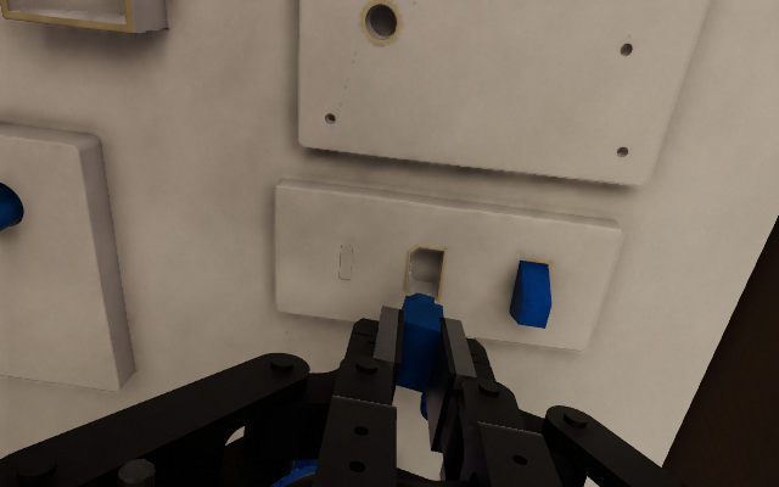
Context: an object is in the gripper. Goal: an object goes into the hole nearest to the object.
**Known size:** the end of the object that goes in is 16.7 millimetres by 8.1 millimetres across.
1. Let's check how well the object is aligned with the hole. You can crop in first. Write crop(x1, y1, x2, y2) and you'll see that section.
crop(320, 210, 540, 430)
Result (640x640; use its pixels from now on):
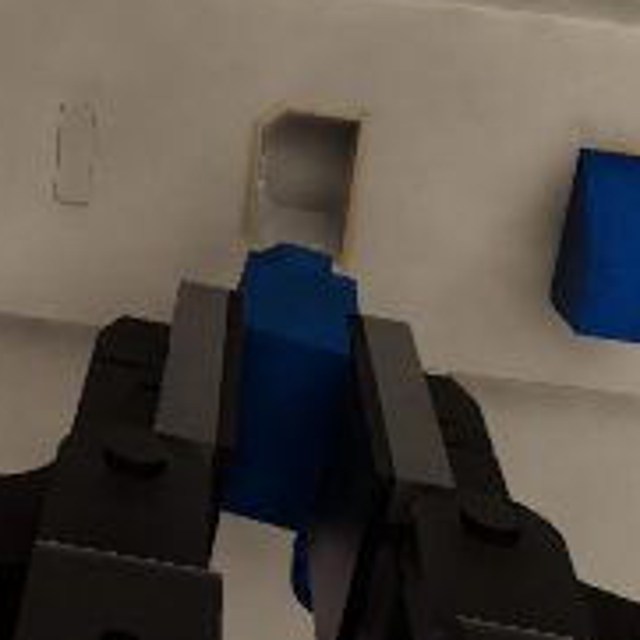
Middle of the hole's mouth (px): (303, 188)
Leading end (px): (276, 308)
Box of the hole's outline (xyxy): [251, 114, 358, 263]
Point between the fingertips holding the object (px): (274, 414)
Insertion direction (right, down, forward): [0.10, -0.44, 0.89]
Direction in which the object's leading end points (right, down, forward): [0.05, -0.34, 0.94]
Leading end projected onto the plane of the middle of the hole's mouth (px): (283, 237)

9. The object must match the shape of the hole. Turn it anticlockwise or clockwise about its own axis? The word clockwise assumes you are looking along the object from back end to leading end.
Anticlockwise

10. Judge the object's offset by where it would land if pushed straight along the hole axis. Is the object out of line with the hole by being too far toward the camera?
No

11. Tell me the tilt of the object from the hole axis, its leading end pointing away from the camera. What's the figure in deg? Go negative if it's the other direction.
7

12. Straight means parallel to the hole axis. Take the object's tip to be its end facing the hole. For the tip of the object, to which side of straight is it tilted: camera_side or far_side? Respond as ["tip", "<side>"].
["tip", "far_side"]

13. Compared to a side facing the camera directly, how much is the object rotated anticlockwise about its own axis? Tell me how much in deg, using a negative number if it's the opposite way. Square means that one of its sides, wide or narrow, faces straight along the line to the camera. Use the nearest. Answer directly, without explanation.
-16
